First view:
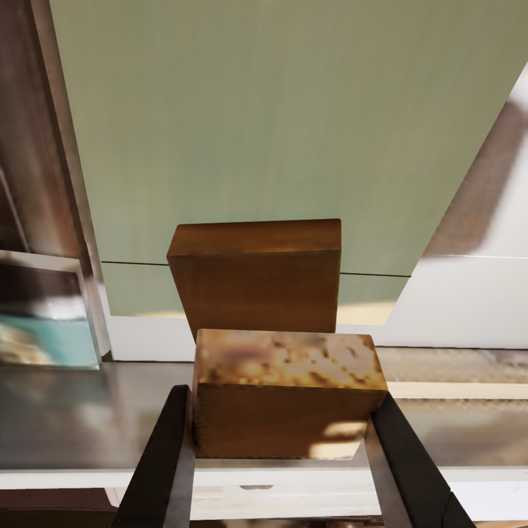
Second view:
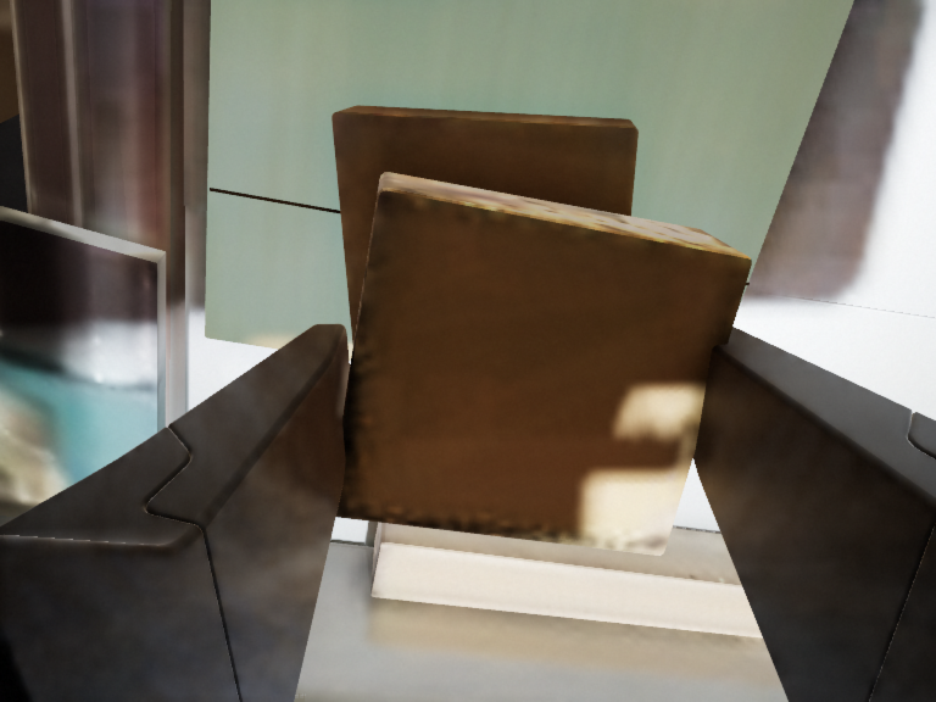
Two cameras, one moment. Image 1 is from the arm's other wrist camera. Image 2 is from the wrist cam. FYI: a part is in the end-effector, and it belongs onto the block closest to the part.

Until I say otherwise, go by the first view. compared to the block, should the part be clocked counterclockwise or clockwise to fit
counterclockwise

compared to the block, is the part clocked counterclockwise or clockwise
clockwise

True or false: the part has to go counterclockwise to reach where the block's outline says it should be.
True.

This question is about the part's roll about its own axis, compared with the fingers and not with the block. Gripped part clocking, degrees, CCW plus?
-11.2°

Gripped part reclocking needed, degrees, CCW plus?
+11.2°

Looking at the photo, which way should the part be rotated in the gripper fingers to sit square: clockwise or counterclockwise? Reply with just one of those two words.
counterclockwise

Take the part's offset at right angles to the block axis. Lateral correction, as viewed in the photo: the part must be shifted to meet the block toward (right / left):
Left

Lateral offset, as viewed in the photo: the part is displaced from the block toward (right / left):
Right

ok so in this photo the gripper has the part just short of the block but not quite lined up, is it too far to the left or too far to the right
too far to the right

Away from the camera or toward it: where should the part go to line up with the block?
Toward it

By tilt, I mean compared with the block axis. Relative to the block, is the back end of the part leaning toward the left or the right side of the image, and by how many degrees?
Toward the left side, 1.5 degrees

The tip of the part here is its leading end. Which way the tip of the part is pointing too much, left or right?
It points too much to the right.

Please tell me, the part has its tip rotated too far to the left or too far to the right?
Too far to the right.
